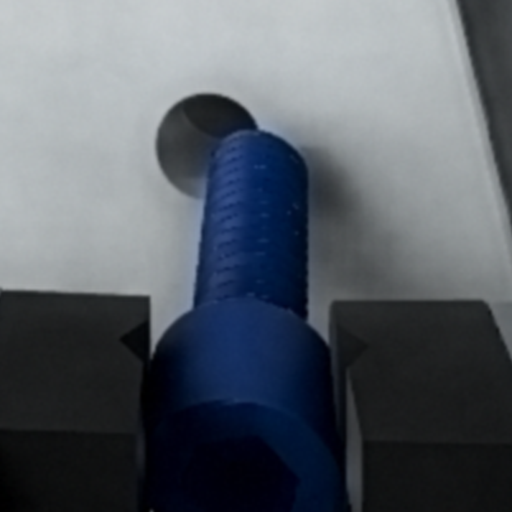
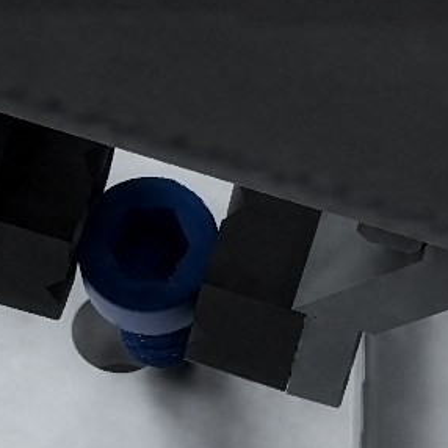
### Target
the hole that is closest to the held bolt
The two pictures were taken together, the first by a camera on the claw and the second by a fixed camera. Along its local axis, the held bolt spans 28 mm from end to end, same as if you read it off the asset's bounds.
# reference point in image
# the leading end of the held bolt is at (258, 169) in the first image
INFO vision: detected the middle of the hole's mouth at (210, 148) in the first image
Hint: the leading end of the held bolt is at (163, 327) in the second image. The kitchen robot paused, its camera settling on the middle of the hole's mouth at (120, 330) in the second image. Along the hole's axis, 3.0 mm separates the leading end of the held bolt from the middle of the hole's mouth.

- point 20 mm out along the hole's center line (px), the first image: (181, 262)
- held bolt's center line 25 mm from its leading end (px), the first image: (242, 436)
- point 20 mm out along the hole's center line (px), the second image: (120, 217)
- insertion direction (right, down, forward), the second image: [-0.03, 0.49, 0.87]
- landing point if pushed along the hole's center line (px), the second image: (163, 343)
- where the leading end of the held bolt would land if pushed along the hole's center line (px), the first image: (260, 154)
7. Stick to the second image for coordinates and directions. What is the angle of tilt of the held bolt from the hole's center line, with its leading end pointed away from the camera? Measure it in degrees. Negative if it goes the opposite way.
16
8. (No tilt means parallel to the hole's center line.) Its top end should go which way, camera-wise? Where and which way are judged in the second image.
Away from the camera.
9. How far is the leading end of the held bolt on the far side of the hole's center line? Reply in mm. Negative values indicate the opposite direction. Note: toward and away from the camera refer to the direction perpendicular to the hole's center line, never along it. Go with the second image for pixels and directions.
-1
